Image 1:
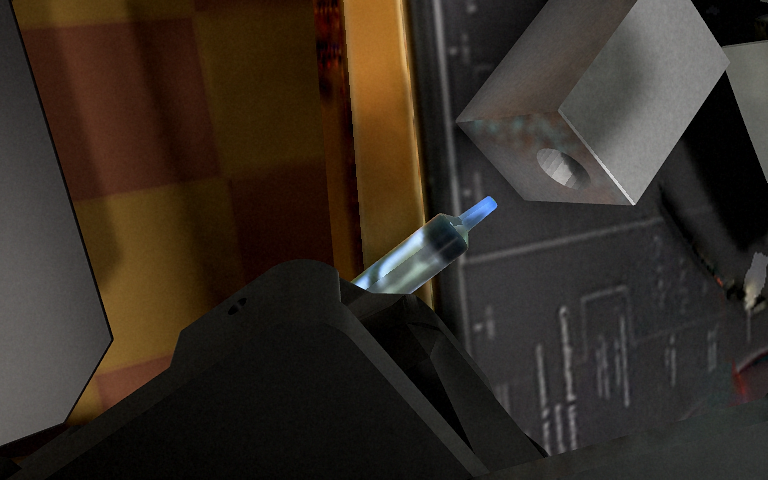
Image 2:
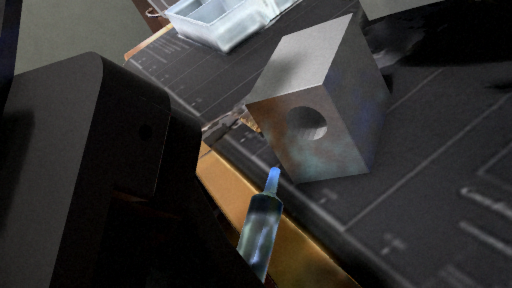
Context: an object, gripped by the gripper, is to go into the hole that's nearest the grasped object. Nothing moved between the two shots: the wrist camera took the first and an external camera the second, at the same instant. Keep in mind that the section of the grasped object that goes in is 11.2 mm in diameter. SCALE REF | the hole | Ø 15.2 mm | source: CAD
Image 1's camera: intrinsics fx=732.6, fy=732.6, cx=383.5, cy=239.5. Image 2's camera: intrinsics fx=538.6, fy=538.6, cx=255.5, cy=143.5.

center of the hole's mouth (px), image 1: x=563, y=169
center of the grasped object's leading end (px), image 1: x=493, y=200
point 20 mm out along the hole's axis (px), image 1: x=519, y=231
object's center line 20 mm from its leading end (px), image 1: x=428, y=250
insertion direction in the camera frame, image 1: [0.59, -0.77, 0.25]
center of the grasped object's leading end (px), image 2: x=276, y=168
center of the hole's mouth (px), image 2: x=306, y=123
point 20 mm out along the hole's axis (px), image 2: x=290, y=161
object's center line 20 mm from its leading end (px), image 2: x=261, y=222
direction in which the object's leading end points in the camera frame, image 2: [0.26, -0.88, 0.41]
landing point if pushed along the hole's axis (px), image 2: x=291, y=136
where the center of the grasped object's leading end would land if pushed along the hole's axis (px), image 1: x=533, y=146
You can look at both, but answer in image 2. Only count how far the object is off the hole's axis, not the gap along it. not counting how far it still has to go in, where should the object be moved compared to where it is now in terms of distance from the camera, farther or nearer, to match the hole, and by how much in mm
nearer, 9 mm
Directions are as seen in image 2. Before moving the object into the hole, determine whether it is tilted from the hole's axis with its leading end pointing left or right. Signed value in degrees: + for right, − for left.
-8.4
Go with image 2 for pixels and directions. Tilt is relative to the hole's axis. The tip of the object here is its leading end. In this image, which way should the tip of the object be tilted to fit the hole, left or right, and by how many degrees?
Right, 8.4 degrees
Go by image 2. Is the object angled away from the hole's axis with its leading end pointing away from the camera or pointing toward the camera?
toward
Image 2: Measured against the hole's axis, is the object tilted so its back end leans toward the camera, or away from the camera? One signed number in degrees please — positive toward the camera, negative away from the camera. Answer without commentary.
-19.3
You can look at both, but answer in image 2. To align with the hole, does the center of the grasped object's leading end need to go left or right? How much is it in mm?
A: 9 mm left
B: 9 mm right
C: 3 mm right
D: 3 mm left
C
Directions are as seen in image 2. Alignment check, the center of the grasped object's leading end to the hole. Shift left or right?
right
